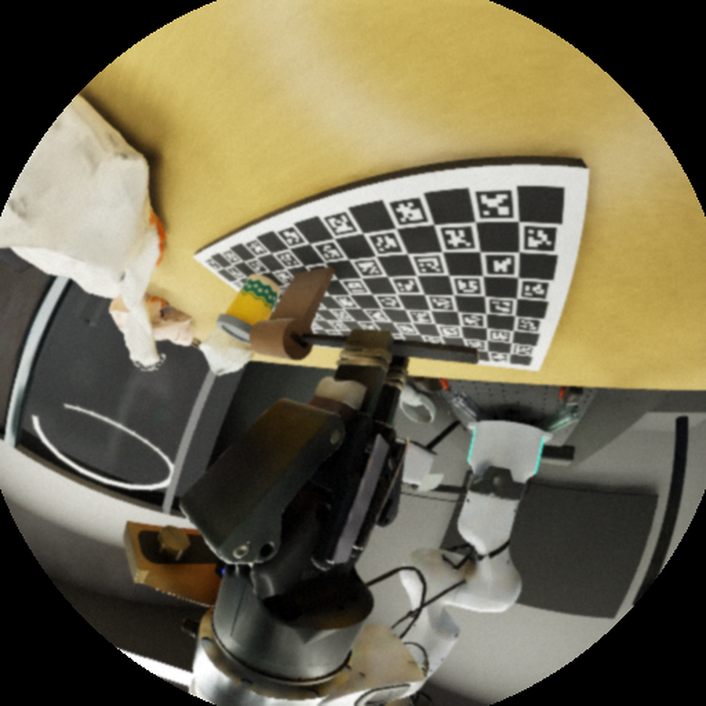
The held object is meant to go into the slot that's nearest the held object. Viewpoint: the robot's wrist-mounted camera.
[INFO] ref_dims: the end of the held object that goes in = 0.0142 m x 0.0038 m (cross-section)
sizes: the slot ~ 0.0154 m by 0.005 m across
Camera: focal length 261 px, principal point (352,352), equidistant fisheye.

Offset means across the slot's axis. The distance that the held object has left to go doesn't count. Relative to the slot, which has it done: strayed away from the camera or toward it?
away

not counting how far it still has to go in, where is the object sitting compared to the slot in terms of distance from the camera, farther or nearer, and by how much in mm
farther, 4.9 mm

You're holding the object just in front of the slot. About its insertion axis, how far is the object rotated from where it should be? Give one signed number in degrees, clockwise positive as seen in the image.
-7°

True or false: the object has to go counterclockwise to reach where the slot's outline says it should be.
False.

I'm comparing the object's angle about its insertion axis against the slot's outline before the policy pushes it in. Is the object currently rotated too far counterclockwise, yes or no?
Yes.
